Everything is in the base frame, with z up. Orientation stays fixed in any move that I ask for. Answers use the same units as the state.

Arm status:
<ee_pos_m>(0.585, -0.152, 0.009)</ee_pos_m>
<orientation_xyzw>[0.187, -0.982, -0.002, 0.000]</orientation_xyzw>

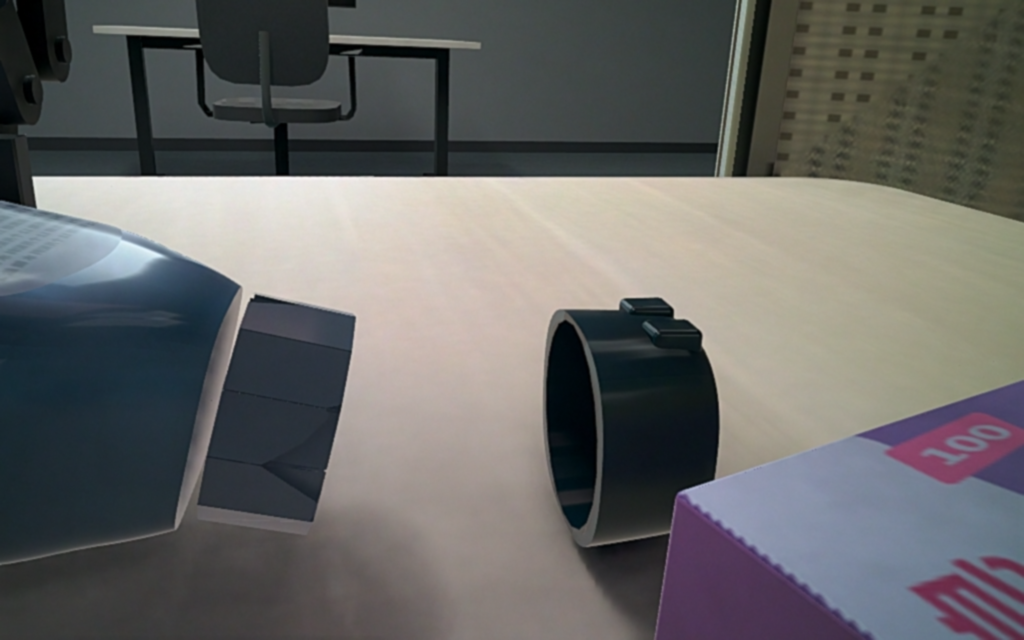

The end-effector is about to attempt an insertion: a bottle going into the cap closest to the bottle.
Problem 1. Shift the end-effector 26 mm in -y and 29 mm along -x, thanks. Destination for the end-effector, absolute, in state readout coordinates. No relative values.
(0.556, -0.178, 0.009)

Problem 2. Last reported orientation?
[0.187, -0.982, -0.002, 0.000]
